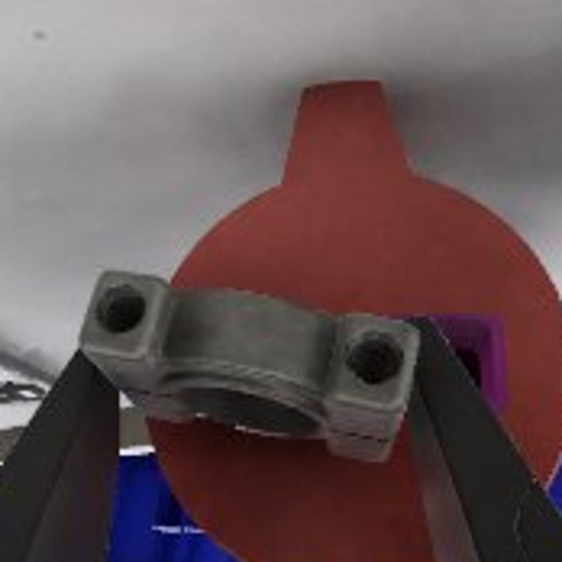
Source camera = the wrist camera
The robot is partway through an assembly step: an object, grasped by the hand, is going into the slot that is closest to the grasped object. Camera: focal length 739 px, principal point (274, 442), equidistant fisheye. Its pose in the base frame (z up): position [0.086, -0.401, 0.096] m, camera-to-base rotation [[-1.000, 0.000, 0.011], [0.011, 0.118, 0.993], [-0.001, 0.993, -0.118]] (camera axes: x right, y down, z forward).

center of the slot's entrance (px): (355, 368)
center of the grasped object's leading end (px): (266, 406)
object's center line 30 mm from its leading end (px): (248, 352)
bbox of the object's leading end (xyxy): [139, 351, 397, 466]
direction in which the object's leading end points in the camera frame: [0.08, 0.22, 0.97]
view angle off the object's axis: 16°
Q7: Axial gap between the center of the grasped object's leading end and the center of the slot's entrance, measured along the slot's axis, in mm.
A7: Hard to tell when looking along the axis: about 0 to 14 mm. A look from the side would help.
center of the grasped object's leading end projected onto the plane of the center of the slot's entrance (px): (268, 408)
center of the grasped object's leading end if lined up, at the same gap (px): (354, 366)
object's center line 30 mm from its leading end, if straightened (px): (228, 374)
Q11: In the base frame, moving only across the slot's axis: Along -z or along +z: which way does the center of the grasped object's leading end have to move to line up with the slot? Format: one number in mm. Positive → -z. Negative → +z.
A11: 7.3
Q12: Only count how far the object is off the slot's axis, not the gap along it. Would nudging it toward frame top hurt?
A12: No
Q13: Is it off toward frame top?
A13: No
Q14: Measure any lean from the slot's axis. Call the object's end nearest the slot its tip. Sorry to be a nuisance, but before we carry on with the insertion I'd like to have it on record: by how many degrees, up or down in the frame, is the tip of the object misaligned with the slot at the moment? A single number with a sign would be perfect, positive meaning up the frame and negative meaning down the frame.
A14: -6°
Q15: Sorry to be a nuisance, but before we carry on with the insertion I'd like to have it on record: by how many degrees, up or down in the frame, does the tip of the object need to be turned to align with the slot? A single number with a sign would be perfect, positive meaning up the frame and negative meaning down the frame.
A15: +6°
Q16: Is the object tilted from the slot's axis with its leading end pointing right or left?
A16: left
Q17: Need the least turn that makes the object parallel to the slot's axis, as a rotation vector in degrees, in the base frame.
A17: [-6, -1, 6]
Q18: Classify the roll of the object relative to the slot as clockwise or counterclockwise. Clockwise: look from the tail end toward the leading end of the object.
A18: clockwise
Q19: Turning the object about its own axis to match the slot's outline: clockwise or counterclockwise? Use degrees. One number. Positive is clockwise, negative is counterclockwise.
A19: -13
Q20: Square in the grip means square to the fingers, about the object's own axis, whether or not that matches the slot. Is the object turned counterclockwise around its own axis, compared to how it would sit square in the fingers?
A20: no
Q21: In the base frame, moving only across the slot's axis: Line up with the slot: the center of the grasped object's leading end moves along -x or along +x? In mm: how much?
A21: -x, 16.6 mm
